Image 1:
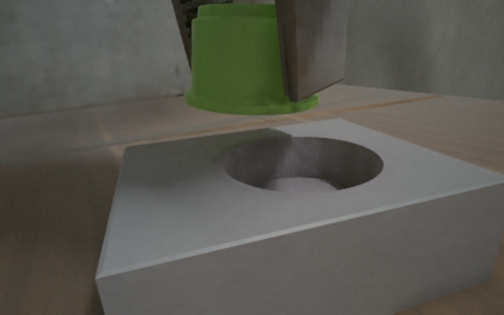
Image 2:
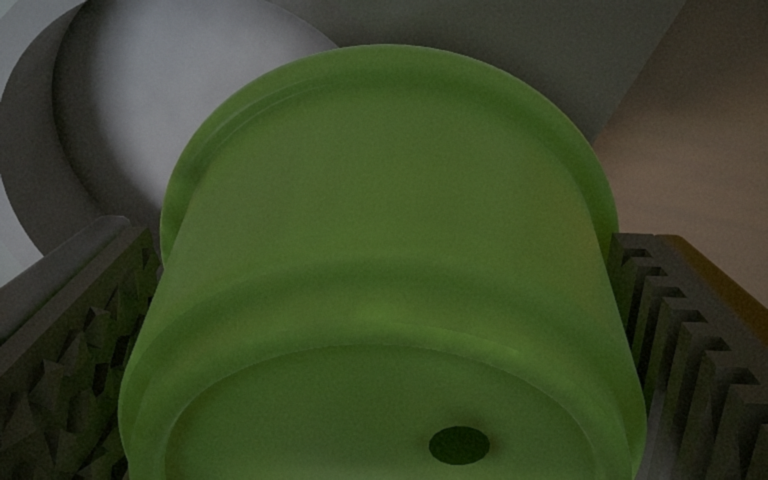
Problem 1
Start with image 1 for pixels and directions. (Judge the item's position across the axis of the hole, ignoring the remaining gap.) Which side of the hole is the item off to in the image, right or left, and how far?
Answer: Left, 16.8 mm
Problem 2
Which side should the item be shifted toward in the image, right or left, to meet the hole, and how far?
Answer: Right, 16.8 mm
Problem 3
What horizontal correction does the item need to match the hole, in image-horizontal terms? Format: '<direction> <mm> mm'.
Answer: right 16.8 mm
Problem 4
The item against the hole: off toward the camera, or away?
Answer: away
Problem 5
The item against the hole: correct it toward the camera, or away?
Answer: toward the camera
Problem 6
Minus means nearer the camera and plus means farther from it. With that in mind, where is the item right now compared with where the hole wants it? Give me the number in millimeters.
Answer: +16.8 mm
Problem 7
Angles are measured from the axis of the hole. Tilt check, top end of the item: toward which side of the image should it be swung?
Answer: Left
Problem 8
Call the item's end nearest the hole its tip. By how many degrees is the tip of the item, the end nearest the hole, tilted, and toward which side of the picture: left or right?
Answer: 4° to the left
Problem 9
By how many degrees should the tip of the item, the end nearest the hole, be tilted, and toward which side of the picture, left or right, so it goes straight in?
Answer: 4° to the right
